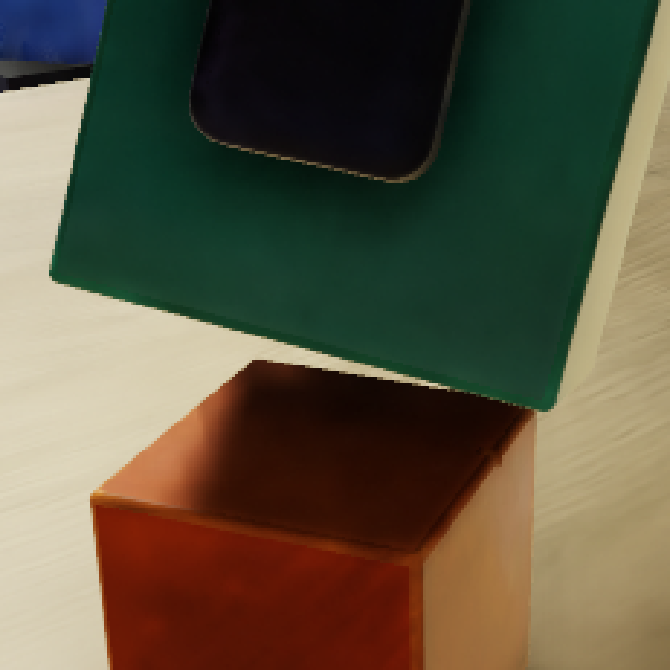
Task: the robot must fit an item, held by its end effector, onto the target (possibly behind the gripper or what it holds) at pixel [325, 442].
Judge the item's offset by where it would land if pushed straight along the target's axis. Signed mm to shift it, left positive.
3.8 mm
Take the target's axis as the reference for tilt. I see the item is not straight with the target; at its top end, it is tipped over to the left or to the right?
It is tipped to the right.
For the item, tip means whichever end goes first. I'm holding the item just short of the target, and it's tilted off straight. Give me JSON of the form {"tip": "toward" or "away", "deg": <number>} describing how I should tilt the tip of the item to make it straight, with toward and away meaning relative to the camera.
{"tip": "away", "deg": 17}
